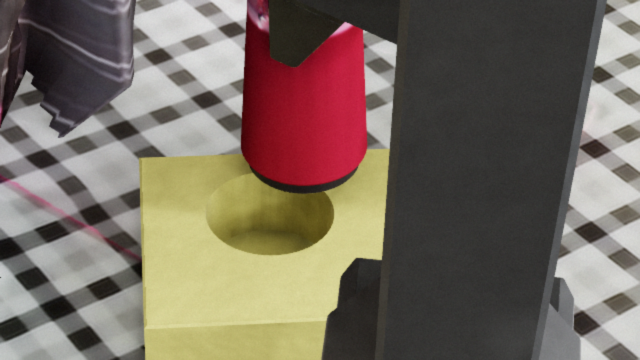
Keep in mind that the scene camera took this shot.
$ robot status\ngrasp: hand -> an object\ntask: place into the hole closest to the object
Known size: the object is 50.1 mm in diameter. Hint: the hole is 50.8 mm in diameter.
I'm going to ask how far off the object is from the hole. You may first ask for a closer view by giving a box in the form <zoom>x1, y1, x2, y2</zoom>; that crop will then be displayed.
<zoom>140, 0, 470, 330</zoom>
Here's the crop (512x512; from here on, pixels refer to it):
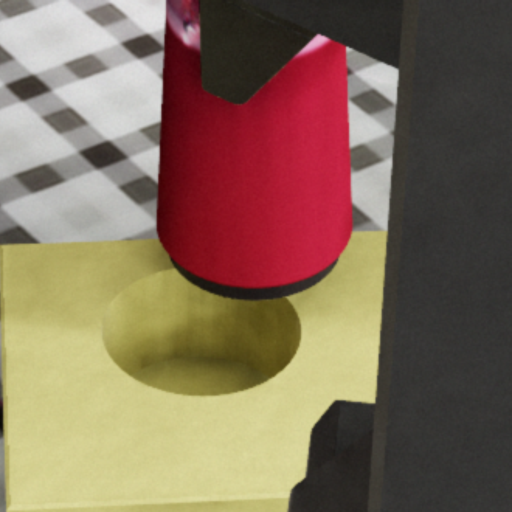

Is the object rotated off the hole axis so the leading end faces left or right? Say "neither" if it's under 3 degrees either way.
neither

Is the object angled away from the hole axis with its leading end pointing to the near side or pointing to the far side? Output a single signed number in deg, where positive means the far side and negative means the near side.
0

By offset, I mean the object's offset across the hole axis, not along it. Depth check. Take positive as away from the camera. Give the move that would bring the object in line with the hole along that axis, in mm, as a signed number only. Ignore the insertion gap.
-20

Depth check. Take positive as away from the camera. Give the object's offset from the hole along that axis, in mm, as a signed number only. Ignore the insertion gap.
+20
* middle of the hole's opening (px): (201, 329)
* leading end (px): (254, 247)
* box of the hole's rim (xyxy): [101, 266, 301, 396]
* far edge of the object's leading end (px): (255, 194)
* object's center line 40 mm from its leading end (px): (254, 122)
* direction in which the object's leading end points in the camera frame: [-0.01, 0.77, 0.64]
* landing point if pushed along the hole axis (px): (253, 280)
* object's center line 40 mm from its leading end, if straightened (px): (258, 121)
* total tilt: 1 degree
